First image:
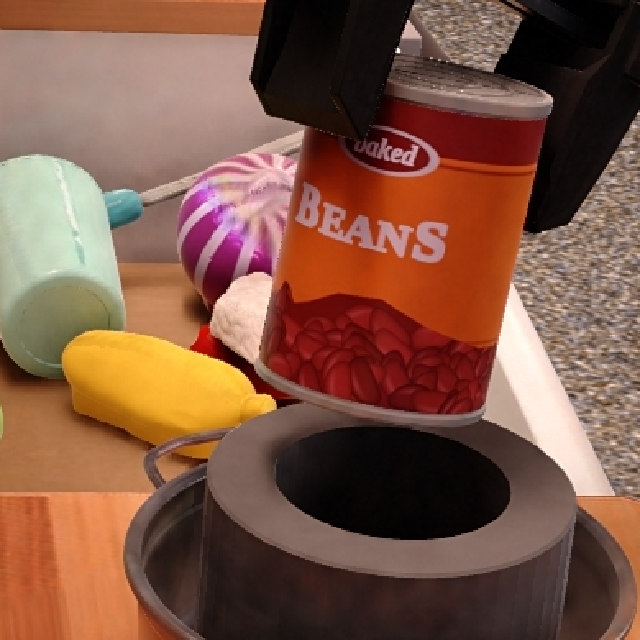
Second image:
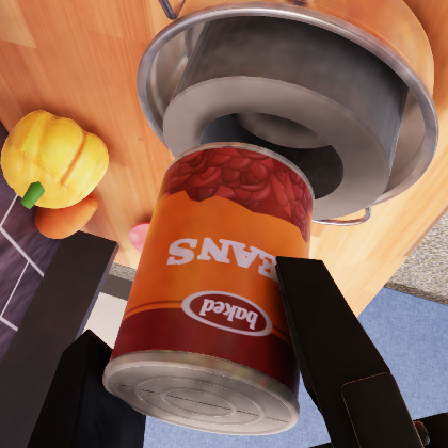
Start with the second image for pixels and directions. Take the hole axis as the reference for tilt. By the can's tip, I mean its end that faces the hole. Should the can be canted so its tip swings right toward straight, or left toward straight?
Right
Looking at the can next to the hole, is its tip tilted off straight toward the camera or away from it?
Its tip is tilted off away from the camera.
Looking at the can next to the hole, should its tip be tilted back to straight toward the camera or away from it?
Its tip should be tilted back toward the camera.
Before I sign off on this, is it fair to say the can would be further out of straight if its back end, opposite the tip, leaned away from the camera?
No
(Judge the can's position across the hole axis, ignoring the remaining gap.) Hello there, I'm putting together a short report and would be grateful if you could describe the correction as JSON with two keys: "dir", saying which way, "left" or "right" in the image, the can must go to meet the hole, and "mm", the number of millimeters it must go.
{"dir": "right", "mm": 5.8}
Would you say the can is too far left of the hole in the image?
Yes
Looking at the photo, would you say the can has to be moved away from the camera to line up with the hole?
Yes
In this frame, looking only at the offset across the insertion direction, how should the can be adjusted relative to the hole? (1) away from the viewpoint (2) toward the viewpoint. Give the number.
1
